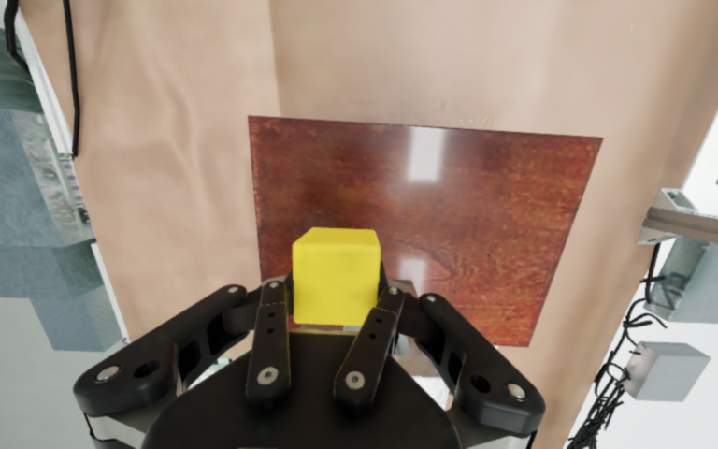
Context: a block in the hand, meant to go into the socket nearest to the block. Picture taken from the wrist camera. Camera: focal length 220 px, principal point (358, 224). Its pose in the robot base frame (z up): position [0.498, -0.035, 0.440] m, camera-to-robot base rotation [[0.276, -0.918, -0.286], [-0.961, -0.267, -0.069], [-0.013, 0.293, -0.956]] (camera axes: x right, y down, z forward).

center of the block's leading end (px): (338, 304)
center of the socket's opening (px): (374, 328)
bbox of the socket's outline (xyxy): [340, 306, 411, 355]
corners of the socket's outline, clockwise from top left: (345, 306), (399, 309), (411, 355), (340, 352)
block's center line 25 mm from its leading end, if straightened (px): (339, 273)
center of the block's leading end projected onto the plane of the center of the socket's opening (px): (338, 345)

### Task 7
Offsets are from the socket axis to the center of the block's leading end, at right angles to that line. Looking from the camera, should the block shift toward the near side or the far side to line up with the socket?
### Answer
Far side

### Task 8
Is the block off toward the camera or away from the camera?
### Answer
toward the camera

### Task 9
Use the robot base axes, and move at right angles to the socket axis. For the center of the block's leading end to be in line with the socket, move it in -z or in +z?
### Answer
-z

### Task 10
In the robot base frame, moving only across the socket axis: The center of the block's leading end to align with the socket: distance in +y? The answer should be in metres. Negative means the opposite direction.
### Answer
-0.0275

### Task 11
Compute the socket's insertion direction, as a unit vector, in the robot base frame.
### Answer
[-0.97, -0.24, 0.00]

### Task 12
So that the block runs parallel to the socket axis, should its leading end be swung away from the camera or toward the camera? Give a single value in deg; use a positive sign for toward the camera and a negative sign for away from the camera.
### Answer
-8

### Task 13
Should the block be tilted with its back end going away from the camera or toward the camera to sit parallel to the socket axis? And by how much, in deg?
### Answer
8 degrees toward

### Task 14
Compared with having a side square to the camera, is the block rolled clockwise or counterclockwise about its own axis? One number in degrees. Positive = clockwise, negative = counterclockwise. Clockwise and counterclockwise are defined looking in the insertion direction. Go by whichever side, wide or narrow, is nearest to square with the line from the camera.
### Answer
+5

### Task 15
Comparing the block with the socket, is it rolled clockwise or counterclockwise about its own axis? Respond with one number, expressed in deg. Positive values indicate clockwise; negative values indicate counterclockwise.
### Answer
0

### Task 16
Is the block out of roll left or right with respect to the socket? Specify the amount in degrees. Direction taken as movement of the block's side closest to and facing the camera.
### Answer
0 degrees
